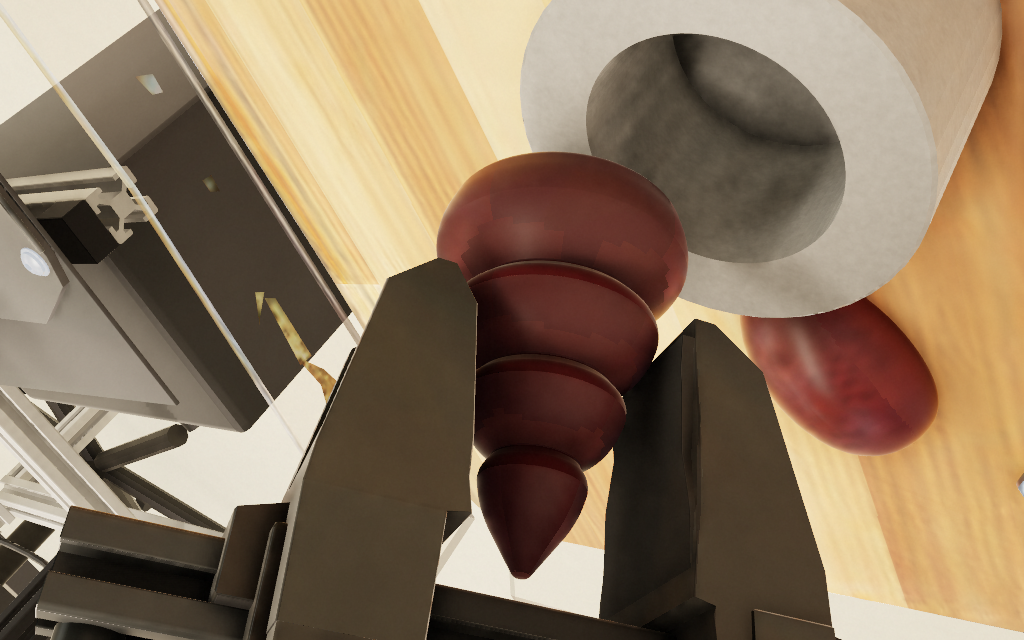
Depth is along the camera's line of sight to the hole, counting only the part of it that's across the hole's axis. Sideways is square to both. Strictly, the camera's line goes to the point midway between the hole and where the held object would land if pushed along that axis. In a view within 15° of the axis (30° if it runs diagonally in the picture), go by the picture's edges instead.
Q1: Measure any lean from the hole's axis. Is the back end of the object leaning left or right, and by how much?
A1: Right, 24°
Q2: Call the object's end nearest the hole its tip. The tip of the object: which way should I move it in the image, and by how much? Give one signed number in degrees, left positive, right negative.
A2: -24°
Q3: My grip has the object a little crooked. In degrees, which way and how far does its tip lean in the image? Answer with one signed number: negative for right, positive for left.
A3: 24°
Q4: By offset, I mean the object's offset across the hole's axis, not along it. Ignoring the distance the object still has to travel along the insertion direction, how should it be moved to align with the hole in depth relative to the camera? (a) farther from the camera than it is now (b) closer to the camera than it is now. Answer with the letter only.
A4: b
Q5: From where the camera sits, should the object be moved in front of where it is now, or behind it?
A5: in front
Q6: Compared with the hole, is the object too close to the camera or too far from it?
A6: Too far
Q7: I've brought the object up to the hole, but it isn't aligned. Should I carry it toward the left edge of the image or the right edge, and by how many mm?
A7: The right edge, 12 mm
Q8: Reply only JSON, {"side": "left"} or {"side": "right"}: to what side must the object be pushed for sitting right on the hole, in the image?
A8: {"side": "right"}
